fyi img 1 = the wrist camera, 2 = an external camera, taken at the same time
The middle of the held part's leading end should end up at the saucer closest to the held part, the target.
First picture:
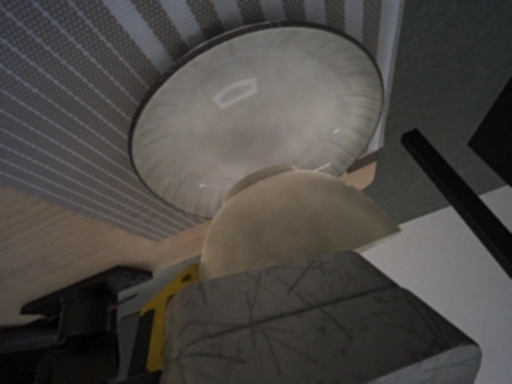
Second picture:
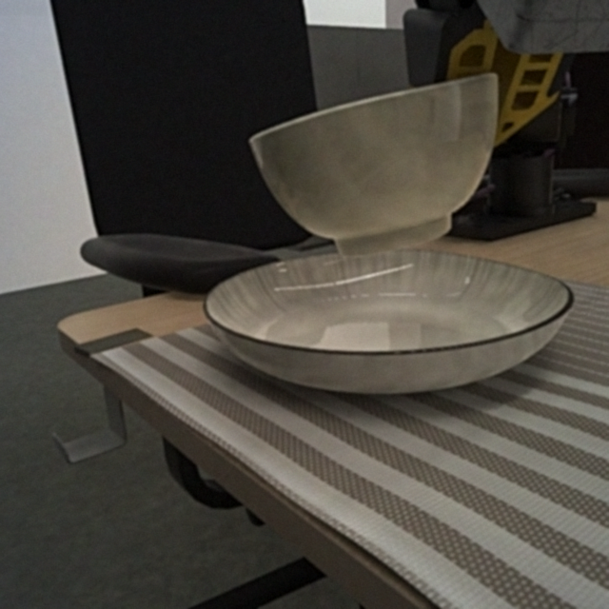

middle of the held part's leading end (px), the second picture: (393, 242)
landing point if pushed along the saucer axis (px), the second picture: (394, 286)
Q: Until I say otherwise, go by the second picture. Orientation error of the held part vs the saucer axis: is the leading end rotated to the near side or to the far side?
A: near side
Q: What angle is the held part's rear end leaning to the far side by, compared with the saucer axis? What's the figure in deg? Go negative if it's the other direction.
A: +3
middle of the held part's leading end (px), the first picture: (260, 187)
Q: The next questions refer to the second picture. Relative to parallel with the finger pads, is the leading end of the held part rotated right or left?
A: right
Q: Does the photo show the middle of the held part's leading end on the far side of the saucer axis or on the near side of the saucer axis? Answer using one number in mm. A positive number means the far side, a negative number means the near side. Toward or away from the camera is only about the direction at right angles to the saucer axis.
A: +7
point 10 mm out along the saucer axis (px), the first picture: (267, 168)
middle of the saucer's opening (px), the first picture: (264, 158)
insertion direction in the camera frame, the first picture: [-0.25, -0.81, 0.53]
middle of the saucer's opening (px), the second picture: (381, 290)
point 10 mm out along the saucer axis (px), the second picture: (380, 271)
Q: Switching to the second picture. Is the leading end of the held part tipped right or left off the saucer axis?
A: right
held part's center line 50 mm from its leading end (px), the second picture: (373, 144)
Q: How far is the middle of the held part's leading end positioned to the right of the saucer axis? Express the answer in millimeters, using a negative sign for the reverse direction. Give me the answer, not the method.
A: +7
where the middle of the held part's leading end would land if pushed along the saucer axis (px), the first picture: (252, 163)
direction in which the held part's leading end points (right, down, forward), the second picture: [0.23, 0.95, 0.22]
